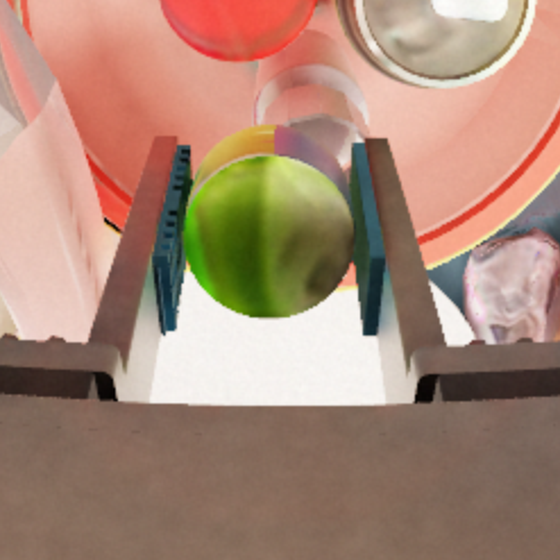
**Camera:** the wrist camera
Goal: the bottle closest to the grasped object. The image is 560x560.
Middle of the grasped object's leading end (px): [270, 203]
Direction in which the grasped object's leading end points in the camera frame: [-0.02, -0.17, 0.99]
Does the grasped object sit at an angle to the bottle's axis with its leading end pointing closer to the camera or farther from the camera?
Farther
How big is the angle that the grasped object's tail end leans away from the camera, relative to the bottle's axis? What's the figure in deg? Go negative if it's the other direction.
-11
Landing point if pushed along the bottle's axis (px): [271, 171]
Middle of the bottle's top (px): [316, 172]
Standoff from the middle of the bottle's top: 21.6 mm
